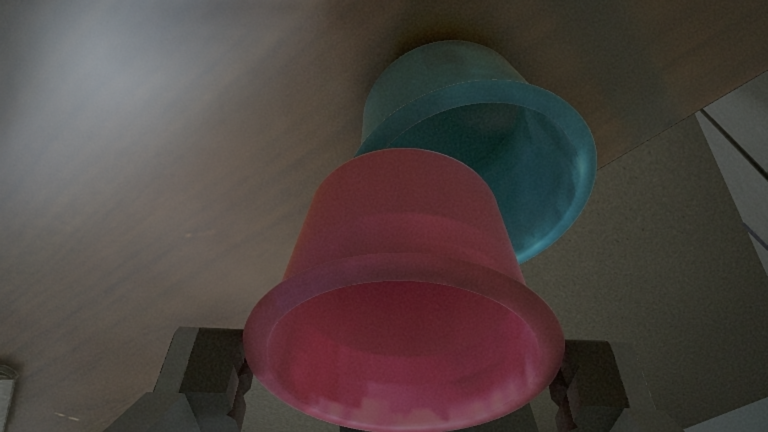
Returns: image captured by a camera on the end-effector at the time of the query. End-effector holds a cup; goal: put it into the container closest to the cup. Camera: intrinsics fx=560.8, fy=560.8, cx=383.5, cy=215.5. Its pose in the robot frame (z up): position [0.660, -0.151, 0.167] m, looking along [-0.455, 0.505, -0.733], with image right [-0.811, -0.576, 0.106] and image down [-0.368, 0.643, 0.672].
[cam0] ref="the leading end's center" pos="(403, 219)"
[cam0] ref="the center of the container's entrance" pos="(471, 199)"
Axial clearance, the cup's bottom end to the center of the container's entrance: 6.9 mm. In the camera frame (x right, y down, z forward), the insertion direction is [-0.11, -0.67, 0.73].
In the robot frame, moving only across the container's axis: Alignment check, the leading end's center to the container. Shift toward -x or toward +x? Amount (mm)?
-x, 17.3 mm
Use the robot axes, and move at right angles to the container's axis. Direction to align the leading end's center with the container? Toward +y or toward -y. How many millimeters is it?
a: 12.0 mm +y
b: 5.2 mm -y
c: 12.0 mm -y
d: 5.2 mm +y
c
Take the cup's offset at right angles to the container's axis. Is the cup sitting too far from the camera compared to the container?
No
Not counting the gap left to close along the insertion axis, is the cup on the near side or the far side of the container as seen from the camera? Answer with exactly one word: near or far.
near
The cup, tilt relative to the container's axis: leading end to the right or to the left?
Right
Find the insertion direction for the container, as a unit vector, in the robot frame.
[0.00, 0.00, -1.00]
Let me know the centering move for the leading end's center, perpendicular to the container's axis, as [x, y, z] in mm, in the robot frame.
[-17.3, -12.0, 0.0]
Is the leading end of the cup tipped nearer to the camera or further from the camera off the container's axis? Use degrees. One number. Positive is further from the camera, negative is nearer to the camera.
0
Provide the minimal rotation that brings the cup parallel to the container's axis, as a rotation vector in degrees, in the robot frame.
[6, -5, 0]
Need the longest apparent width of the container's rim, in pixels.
224 px
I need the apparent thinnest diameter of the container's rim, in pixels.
161 px
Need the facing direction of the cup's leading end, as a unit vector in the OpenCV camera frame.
[0.03, -0.70, 0.71]
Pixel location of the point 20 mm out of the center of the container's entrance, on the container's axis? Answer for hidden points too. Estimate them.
(488, 247)
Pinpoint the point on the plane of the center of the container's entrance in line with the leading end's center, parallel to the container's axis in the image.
(400, 203)
